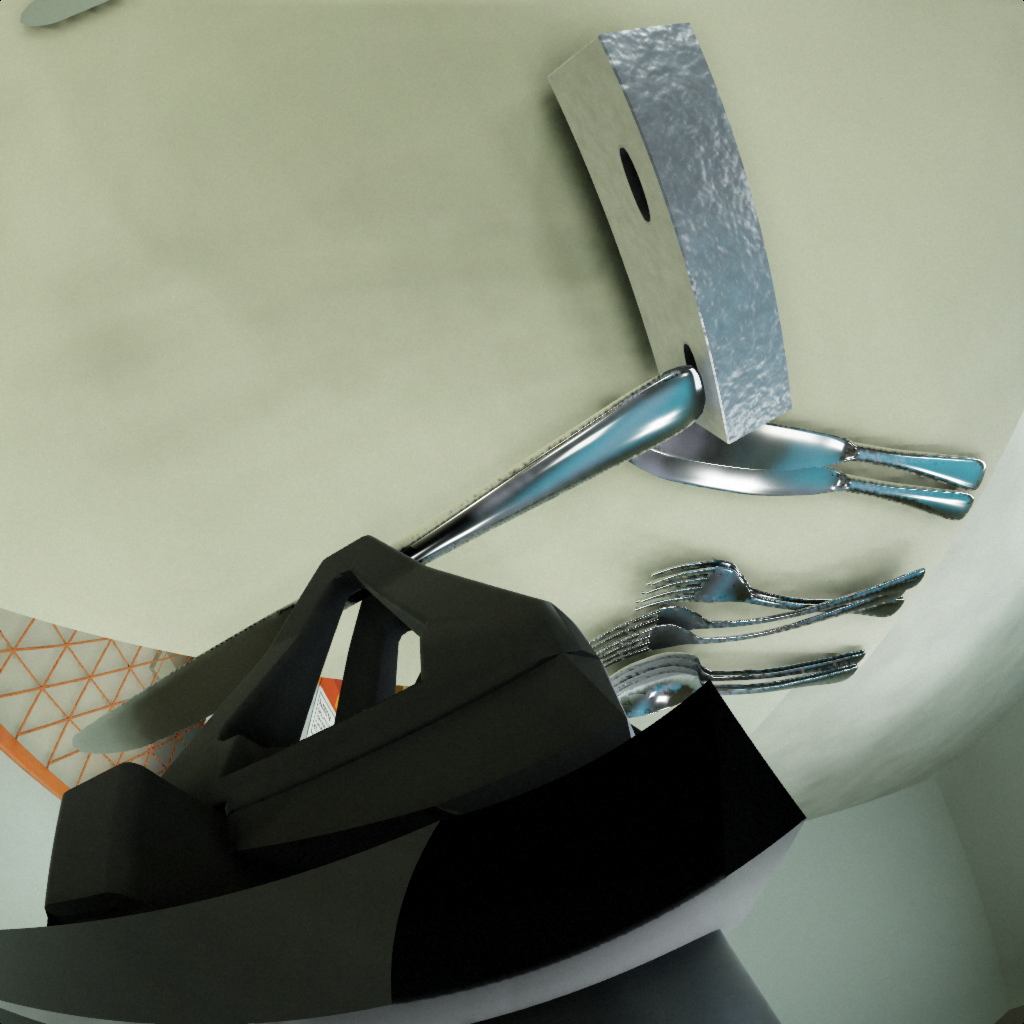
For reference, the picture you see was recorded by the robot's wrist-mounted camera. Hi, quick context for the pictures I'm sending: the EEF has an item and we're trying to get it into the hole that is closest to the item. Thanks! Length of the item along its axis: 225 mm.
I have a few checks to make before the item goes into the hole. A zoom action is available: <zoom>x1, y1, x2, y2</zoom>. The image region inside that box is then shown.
<zoom>470, 260, 770, 560</zoom>
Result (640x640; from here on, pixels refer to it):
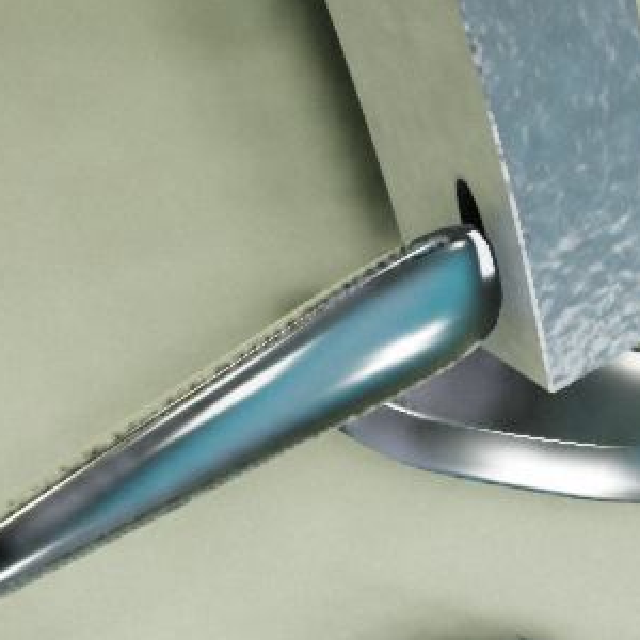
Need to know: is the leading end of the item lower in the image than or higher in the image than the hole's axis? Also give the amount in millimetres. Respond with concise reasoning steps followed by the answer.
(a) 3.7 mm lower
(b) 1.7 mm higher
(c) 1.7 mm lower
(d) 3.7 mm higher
Leading end at (495, 269), hole at (477, 246)
Gap along the axis ≈ 0.1 mm
Pushed straight in, it lands at (496, 269)
Its miss has a component of 28.7 px toward the bottom of the picture
Scale that way ≈ 7.8 px/mm
Offset = 28.7 / 7.8 = 3.7 mm
Answer: a
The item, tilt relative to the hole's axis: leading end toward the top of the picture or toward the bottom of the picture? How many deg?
2° up
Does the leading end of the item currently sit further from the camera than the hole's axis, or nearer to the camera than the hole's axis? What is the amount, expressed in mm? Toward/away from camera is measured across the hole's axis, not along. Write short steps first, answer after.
Leading end at (495, 269), hole at (477, 246)
Gap along the axis ≈ 0.1 mm
Pushed straight in, it lands at (496, 269)
Its miss has a component of 5.6 px nearer to the camera
Scale that way ≈ 3.28 px/mm
Offset = 5.6 / 3.28 = 1.7 mm
Answer: 1.7 mm nearer
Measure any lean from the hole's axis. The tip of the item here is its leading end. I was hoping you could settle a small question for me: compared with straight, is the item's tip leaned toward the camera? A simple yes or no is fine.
No
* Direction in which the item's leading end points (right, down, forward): [0.86, -0.50, 0.09]
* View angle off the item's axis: 59°
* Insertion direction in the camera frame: [0.88, -0.47, 0.00]
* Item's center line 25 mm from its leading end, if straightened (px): (332, 353)
